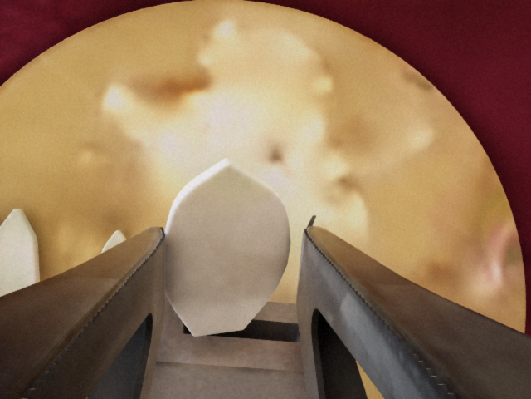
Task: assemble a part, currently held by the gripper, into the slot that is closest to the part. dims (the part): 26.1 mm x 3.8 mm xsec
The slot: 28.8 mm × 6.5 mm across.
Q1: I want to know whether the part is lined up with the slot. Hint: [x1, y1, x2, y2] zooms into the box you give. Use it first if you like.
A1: [40, 99, 340, 399]
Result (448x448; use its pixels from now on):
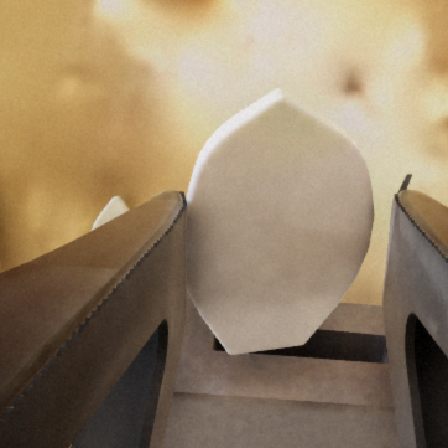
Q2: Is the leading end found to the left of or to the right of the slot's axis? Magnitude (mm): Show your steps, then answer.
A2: Leading end at (263, 346), slot at (302, 342)
Gap along the axis ≈ 3.9 mm
Pushed straight in, it lands at (261, 365)
Its miss has a component of 38.0 px to the left
Scale that way ≈ 6.4 px/mm
Offset = 38.0 / 6.4 = 5.9 mm
So: 5.9 mm left
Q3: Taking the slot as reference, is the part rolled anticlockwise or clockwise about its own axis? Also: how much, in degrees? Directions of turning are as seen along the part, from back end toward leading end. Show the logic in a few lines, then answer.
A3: Across its leading end, its midline runs from (222, 348) to (302, 344)
Matched to the slot, that would run from (222, 343) to (303, 349)
So it's rolled about 10° anticlockwise
So: 10° anticlockwise
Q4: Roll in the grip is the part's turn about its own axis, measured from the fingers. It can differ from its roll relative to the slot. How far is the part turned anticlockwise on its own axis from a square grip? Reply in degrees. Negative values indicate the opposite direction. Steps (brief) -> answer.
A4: Across its leading end, its midline runs from (222, 348) to (302, 344)
Square in the fingers, that would run from (222, 343) to (303, 349)
So it's rolled about 10° anticlockwise
So: 10
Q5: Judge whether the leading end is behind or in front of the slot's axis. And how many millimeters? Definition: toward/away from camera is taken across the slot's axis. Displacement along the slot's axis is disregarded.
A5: 5.9 mm in front
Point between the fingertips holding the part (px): (289, 228)
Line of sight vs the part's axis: 46°
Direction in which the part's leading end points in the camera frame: [-0.13, 0.88, 0.46]
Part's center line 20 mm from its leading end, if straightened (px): (275, 237)
